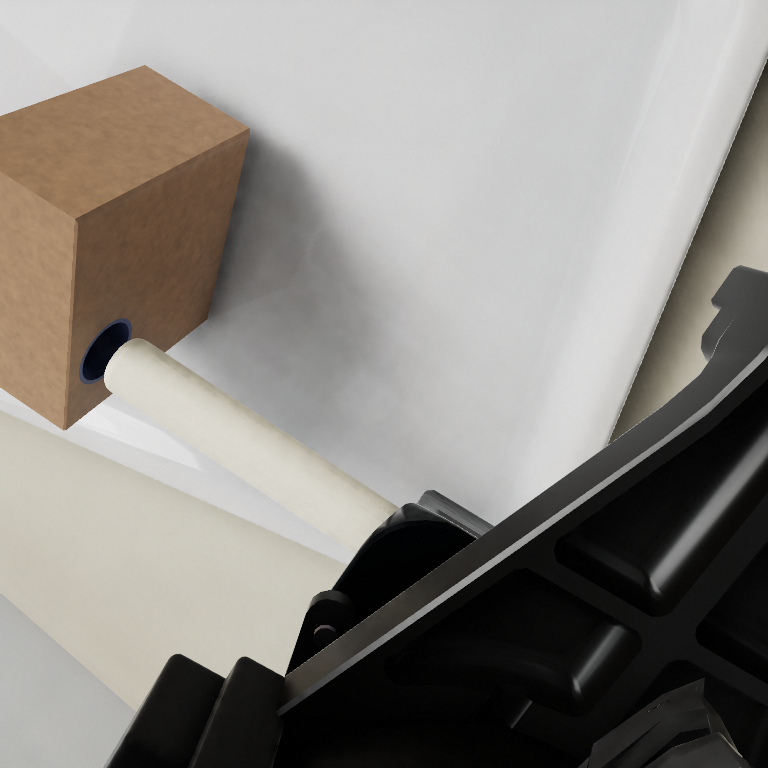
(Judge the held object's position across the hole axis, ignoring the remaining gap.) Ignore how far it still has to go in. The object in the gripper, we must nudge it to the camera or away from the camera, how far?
Away from the camera, 5.2 mm.
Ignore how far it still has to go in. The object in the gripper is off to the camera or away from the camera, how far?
To the camera, 5.2 mm.
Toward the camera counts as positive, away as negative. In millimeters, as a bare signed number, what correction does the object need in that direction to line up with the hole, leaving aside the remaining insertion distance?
-5.2
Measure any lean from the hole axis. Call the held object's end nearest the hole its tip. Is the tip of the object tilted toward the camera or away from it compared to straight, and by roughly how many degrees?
Toward the camera, 4.5°
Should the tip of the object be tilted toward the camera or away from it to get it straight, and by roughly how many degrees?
Away from the camera, 4.5°
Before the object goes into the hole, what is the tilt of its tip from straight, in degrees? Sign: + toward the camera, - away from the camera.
+4.5°
